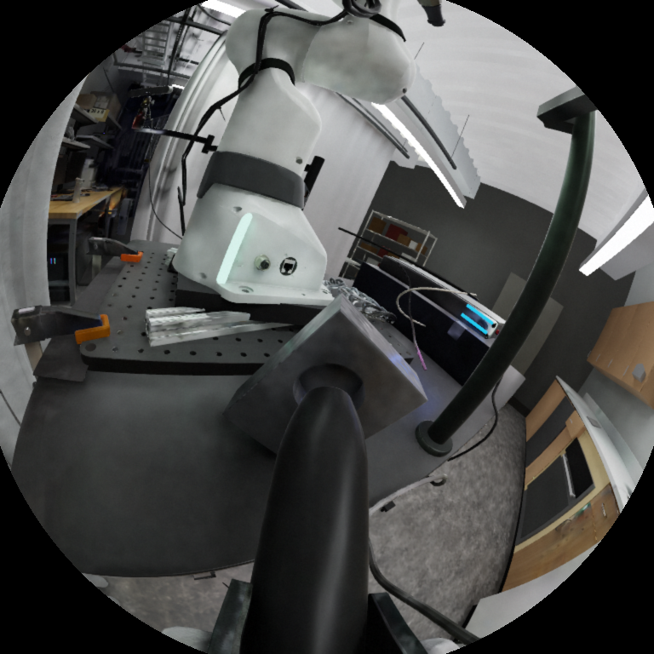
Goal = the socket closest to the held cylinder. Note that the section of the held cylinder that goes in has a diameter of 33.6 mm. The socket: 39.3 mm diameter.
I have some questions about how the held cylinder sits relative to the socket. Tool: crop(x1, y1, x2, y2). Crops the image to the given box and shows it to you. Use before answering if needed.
crop(150, 300, 480, 630)
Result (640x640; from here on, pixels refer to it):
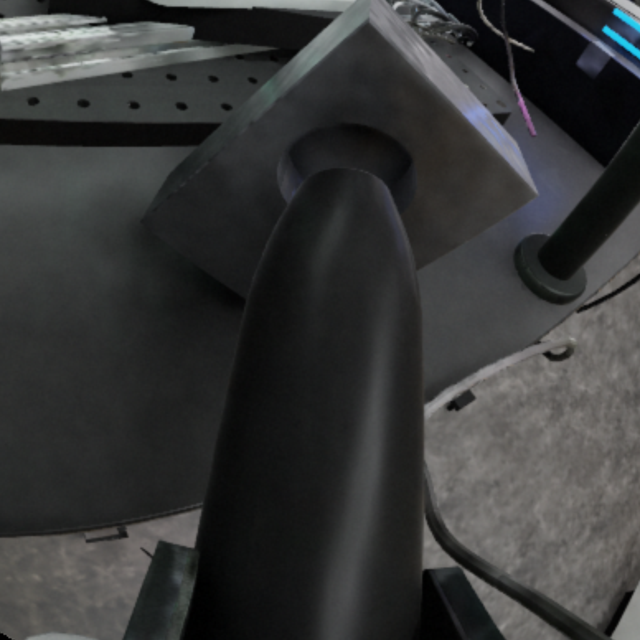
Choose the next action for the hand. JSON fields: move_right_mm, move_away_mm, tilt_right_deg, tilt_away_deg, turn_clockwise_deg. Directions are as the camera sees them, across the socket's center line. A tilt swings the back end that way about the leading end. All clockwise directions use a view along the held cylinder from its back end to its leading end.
{"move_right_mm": 0.1, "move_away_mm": -0.4, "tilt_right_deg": -1, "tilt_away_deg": -10, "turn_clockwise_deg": 0}
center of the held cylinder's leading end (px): x=344, y=195
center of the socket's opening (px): x=346, y=182
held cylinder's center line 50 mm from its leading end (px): x=326, y=372
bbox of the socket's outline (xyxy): [277, 122, 417, 232]
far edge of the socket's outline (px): x=340, y=231
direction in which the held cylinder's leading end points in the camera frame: [0.08, -0.54, 0.84]
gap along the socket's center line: 5 mm
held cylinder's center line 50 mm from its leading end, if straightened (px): x=324, y=356
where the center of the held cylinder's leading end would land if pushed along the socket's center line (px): x=346, y=183
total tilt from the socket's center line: 10 deg
